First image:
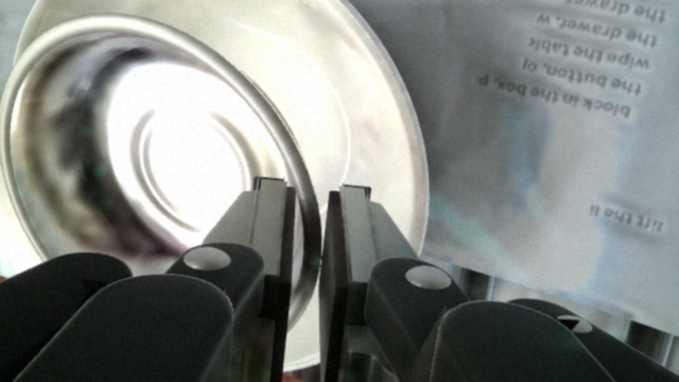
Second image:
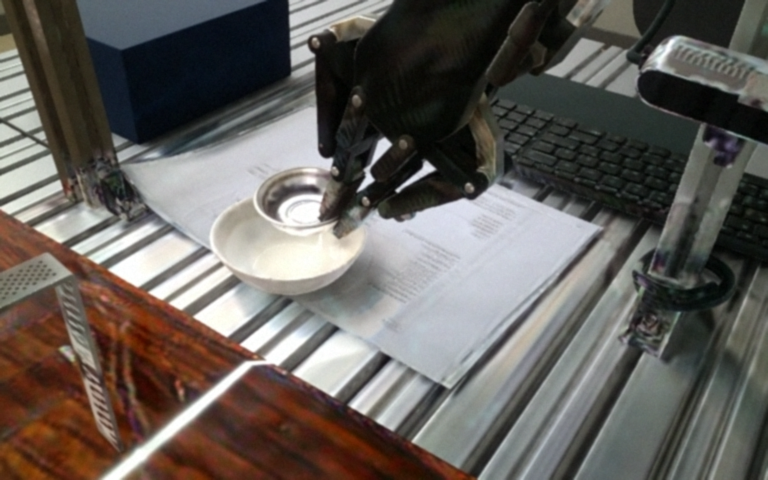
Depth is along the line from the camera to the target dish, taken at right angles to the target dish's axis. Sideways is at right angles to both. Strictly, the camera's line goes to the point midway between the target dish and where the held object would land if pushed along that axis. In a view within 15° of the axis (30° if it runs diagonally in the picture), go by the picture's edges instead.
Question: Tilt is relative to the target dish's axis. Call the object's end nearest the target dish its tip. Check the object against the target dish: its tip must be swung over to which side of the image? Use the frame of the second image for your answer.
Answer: Left
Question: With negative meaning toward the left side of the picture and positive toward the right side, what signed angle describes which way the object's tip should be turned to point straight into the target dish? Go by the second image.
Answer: -3°
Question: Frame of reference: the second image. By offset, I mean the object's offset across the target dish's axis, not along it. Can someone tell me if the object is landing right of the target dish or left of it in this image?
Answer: It's landing right of it.
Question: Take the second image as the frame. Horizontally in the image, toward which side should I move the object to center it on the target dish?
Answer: The left.
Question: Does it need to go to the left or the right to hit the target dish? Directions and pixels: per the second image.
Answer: left
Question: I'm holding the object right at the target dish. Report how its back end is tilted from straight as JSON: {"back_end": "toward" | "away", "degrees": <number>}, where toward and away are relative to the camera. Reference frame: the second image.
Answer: {"back_end": "toward", "degrees": 4}
